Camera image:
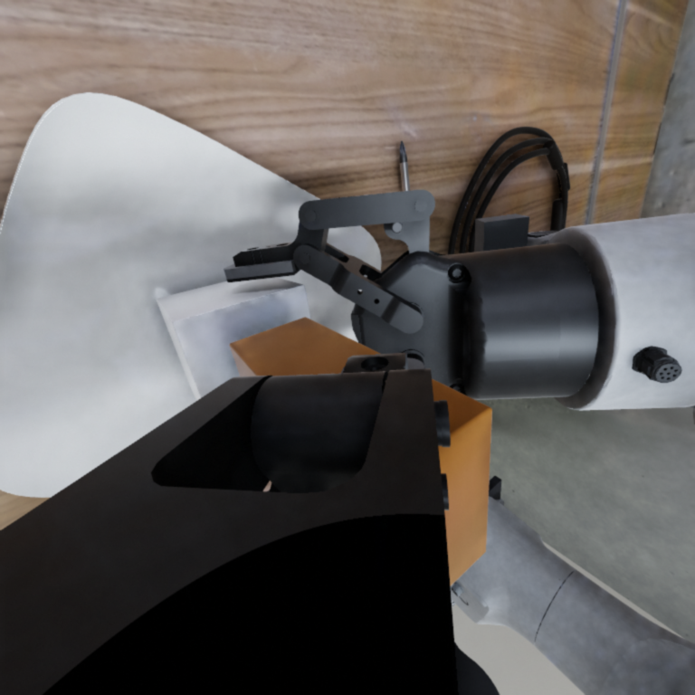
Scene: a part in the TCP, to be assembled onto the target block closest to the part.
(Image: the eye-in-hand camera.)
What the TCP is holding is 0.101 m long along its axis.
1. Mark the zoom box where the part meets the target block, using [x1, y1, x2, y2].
[130, 180, 450, 500]
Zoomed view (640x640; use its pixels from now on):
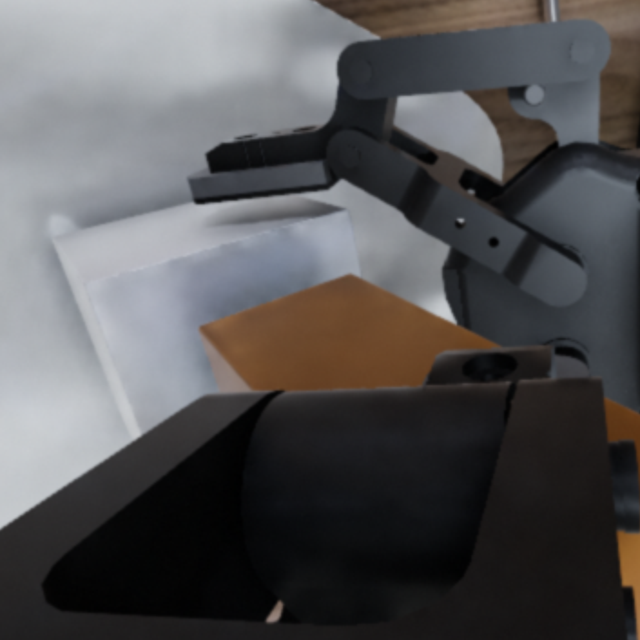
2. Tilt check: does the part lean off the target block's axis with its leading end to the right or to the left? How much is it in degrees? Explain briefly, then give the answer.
Leading end at (306, 398)
10 mm back along its center line: (323, 414)
If it were straight, that would be at (324, 413)
The difference has a component of 1.6 px to the left
At about 4.09 px/mm, that's 1.6 / 4.09 = 0.4 mm
Its rear end leans asin(0.4 / 10) = 2° that way, so its leading end points to the right
Answer: Right, 2°
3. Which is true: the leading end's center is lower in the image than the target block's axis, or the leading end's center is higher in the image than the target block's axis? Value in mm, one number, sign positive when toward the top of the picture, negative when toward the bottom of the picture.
-5.1
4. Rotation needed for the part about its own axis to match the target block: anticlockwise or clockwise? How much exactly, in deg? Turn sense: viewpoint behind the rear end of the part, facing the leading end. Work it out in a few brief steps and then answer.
Across its leading end, its midline runs from (232, 430) to (373, 369)
Matched to the target block, that would run from (231, 428) to (373, 371)
So it's rolled about 1° anticlockwise
Answer: Clockwise, 1°
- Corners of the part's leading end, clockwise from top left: (196, 325), (351, 271), (392, 455), (263, 520)
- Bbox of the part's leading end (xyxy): [196, 271, 392, 520]
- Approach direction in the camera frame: [-0.57, -0.27, 0.78]
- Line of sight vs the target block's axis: 28°
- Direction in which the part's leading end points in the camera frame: [-0.54, -0.29, 0.79]
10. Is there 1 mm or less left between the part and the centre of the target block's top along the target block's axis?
No
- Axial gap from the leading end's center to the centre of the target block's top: 17.4 mm
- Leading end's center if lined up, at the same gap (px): (289, 383)
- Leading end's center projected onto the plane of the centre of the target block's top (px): (279, 375)
